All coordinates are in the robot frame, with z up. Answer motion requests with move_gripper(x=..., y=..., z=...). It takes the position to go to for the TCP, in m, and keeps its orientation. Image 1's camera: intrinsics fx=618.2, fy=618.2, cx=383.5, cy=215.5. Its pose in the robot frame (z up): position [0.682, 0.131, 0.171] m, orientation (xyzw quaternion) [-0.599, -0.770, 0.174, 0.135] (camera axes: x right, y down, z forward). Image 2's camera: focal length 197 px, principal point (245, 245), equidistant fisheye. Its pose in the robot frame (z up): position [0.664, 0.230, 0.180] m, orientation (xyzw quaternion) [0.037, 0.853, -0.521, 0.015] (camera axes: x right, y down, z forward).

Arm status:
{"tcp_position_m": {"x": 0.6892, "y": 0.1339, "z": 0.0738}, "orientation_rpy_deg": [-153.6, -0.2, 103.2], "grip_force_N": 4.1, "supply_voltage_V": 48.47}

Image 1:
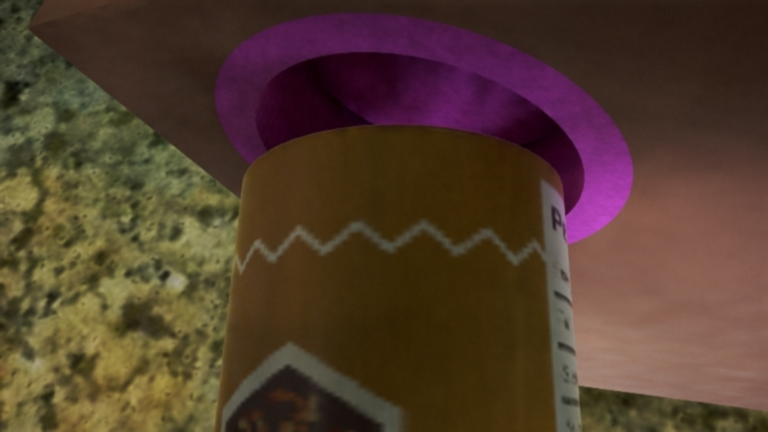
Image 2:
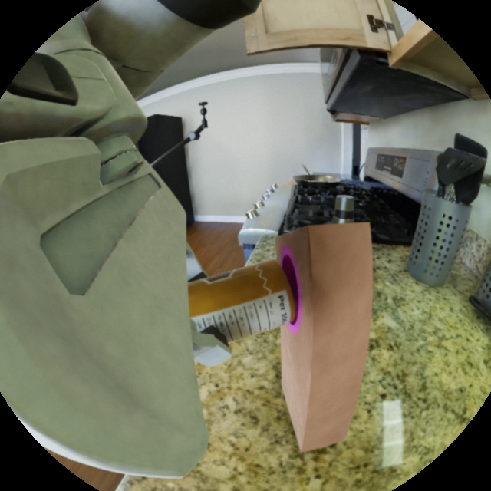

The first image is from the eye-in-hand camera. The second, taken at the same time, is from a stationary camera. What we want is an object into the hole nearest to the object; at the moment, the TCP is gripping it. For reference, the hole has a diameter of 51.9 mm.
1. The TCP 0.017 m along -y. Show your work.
Now at {"x": 0.6892, "y": 0.1339, "z": 0.0738}
Move by {"x": 0.0000, "y": -0.0170, "z": 0.0000}
x: 0.6892 + 0.0000 = 0.6892
y: 0.1339 - 0.0170 = 0.1169
z: 0.0738 + 0.0000 = 0.0738
So: move_gripper(x=0.6892, y=0.1169, z=0.0738)
